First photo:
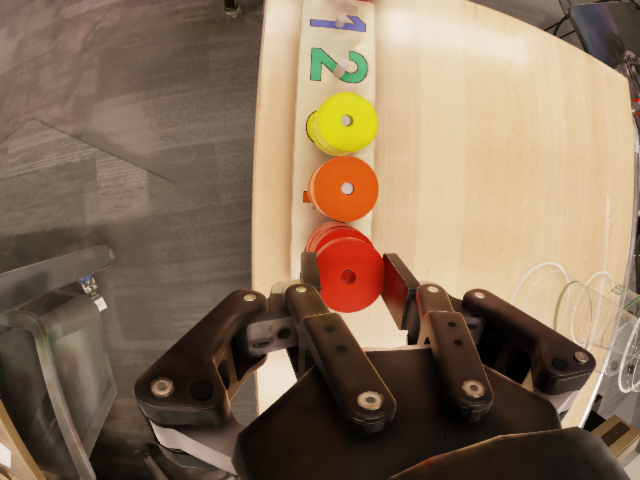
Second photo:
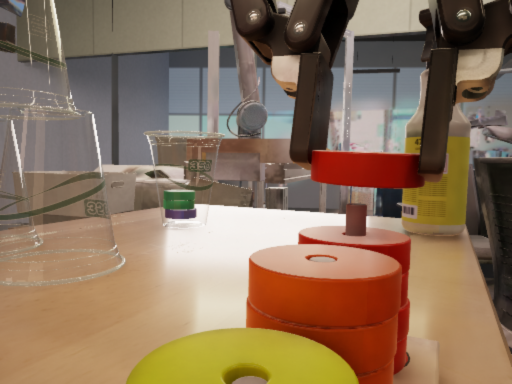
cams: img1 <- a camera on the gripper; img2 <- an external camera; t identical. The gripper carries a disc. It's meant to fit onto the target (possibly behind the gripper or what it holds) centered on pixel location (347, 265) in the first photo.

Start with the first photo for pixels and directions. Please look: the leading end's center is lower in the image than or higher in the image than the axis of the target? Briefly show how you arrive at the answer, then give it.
Leading end at x=346, y=272, target at x=347, y=265
Gap along the axis ≈ 7.2 mm
Pushed straight on, it lands at x=343, y=269
Its miss has a component of 3.8 px down in the image
Scale that way ≈ 1.82 px/mm
Offset = 3.8 / 1.82 = 2.1 mm
Answer: lower
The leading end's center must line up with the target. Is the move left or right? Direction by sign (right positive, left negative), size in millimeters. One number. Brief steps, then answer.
Leading end at x=346, y=272, target at x=347, y=265
Gap along the axis ≈ 7.2 mm
Pushed straight on, it lands at x=343, y=269
Its miss has a component of 4.3 px left
Scale that way ≈ 1.83 px/mm
Offset = 4.3 / 1.83 = 2.3 mm
Answer: 2.3
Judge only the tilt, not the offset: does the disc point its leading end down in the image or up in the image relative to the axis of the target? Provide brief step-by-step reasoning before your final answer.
Leading end at x=346, y=272
10 mm back along its center line: x=349, y=277
If it were straight, that would be at x=350, y=277
The difference has a component of 0.7 px up in the image
At about 1.99 px/mm, that's 0.7 / 1.99 = 0.4 mm
Its back end leans asin(0.4 / 10) = 2° that way, so its leading end points down in the image
Answer: down
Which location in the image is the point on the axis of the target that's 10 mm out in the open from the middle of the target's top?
x=351, y=269
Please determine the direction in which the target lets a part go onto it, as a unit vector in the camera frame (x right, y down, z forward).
[-0.13, -0.15, 0.98]
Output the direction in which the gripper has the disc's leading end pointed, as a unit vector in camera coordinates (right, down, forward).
[-0.10, -0.11, 0.99]
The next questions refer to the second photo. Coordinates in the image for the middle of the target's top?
x=356, y=203
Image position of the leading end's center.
x=365, y=182
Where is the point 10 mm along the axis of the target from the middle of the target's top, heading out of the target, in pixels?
x=357, y=174
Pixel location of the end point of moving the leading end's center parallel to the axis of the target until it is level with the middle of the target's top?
x=364, y=203
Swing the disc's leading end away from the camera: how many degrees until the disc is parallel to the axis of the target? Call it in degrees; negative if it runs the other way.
-2
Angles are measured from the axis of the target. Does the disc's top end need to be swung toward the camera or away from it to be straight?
The top end needs to be swung away from the camera.
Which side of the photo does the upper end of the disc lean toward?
The right.
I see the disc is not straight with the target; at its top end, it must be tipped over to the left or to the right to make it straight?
It must be tipped to the left.
